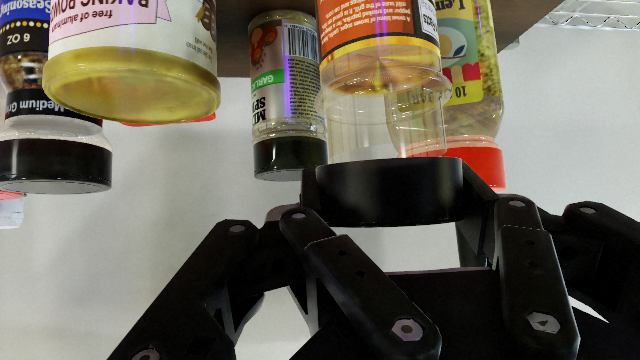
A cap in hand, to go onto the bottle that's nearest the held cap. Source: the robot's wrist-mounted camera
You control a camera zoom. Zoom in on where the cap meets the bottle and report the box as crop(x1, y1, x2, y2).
crop(260, 0, 510, 250)
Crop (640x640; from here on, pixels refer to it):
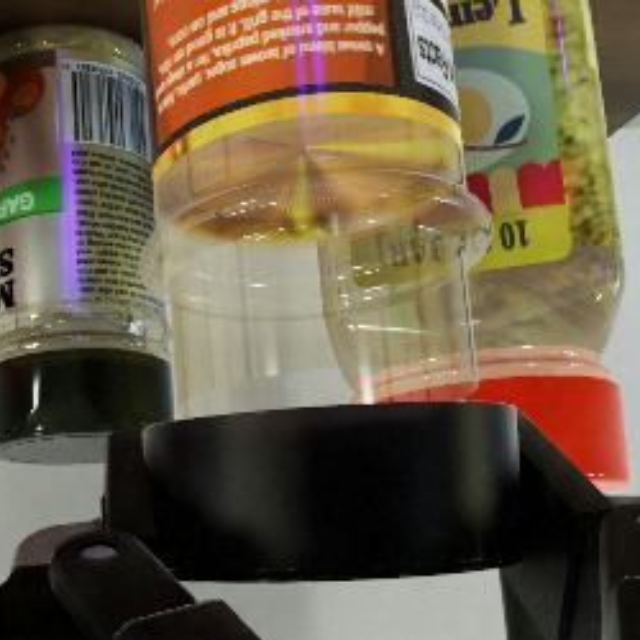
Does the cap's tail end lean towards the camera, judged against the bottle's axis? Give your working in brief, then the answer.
If it were straight, the cap would be seen about 79° from end-on
It's seen about 86° from end-on
Its tail end leans 86 - 79 = 7° away from the camera, so its leading end points towards the camera
Answer: no
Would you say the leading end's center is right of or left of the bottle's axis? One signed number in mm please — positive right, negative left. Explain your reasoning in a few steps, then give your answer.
Leading end at (323, 420), bottle at (313, 276)
Gap along the axis ≈ 24.0 mm
Pushed straight on, it lands at (310, 270)
Its miss has a component of 2.8 px left
Scale that way ≈ 6.43 px/mm
Offset = 2.8 / 6.43 = 0.4 mm
Answer: -0.4
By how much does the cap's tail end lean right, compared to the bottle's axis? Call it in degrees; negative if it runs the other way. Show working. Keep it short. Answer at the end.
Leading end at (323, 420)
20 mm back along its center line: (331, 551)
If it were straight, that would be at (335, 551)
The difference has a component of 4.3 px left
At about 6.72 px/mm, that's 4.3 / 6.72 = 0.6 mm
Its tail end leans asin(0.6 / 20) = 2° that way, so its leading end points right
Answer: -2
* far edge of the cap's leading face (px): (325, 431)
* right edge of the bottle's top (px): (485, 256)
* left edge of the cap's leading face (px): (144, 431)
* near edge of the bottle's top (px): (308, 214)
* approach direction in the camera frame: [-0.06, -0.99, 0.16]
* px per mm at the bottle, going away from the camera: 2.0
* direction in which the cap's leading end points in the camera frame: [-0.05, -1.00, 0.04]
